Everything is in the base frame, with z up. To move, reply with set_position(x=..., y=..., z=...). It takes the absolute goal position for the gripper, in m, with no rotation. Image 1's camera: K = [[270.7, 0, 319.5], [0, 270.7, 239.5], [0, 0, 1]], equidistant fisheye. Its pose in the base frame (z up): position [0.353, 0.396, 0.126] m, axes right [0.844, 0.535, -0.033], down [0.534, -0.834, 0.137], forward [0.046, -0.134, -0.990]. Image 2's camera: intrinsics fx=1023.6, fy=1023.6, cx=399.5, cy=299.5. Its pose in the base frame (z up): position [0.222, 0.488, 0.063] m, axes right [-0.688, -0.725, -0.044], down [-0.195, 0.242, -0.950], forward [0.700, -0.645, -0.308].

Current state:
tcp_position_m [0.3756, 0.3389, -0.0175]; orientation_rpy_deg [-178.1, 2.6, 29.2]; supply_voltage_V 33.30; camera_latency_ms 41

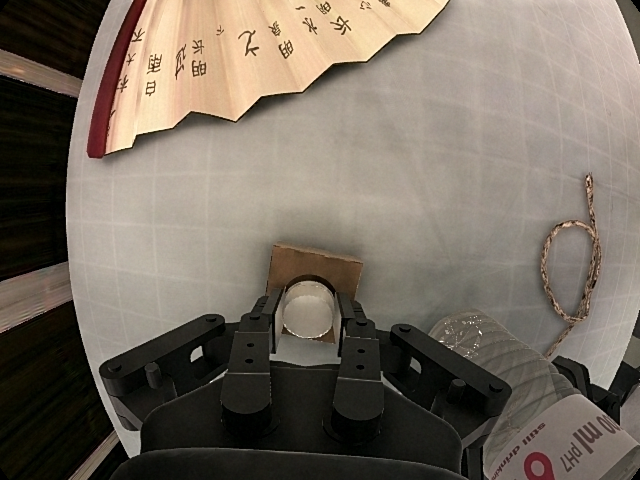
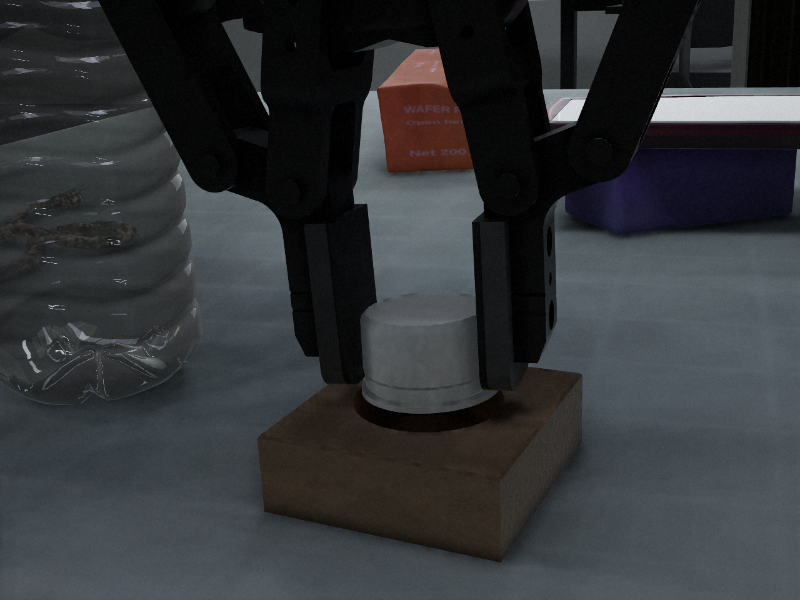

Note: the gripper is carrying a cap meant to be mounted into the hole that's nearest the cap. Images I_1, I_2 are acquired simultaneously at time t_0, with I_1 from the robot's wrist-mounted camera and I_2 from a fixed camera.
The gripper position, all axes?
[0.3756, 0.3389, -0.0175]

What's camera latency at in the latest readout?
41 ms
